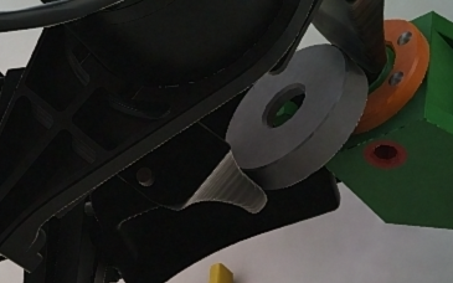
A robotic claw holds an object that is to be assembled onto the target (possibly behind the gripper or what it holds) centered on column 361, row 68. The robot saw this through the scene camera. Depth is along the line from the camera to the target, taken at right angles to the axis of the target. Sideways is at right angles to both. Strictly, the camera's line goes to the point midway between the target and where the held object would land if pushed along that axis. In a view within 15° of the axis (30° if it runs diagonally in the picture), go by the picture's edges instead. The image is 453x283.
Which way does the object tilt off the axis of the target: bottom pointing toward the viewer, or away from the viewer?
Toward
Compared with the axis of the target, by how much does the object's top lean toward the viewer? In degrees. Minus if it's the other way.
-4
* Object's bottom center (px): (305, 126)
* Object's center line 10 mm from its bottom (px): (284, 106)
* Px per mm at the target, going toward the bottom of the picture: 3.4
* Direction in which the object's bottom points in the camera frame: [0.69, 0.56, 0.47]
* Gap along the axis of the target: 4.4 mm
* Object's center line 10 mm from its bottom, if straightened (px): (285, 107)
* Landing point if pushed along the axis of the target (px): (314, 135)
